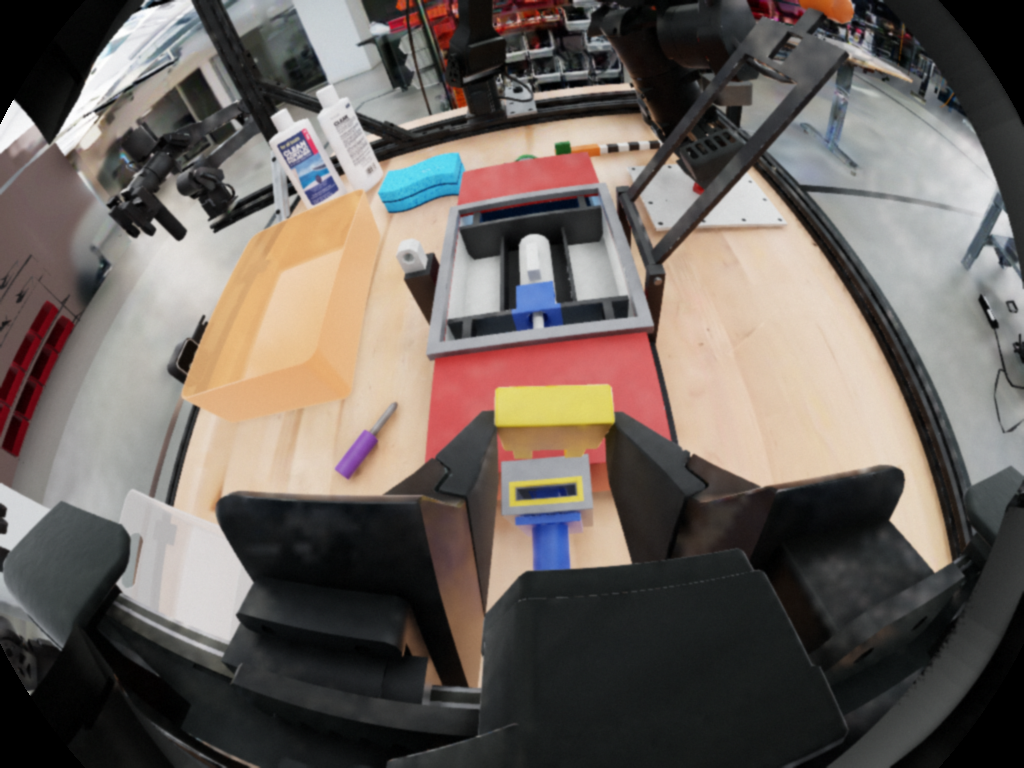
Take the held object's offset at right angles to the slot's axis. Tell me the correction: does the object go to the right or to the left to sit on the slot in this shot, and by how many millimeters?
To the left, 6 millimeters
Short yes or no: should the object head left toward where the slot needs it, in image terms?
Yes
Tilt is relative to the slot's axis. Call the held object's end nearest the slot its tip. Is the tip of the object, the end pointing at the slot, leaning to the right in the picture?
No
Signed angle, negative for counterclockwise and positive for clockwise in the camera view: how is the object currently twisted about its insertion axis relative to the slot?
2°
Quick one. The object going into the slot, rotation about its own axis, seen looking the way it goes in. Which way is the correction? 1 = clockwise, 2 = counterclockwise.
2
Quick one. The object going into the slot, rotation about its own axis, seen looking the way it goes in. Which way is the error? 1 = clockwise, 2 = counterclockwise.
1
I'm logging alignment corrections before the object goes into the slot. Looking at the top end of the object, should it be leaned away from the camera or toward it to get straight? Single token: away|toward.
away
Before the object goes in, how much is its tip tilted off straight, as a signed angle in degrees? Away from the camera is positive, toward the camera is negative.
+11°
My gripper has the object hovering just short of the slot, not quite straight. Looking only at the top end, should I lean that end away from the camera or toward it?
Away from the camera.
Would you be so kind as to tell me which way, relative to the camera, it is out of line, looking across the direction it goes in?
Away from the camera
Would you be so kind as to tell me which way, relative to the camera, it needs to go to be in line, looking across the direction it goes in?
Toward the camera
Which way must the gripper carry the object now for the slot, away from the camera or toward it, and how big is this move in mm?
Toward the camera, 5 mm.
